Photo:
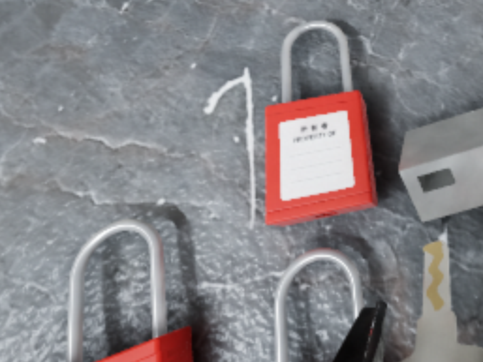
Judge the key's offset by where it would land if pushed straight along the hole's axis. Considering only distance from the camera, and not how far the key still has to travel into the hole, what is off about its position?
It is too far from the camera
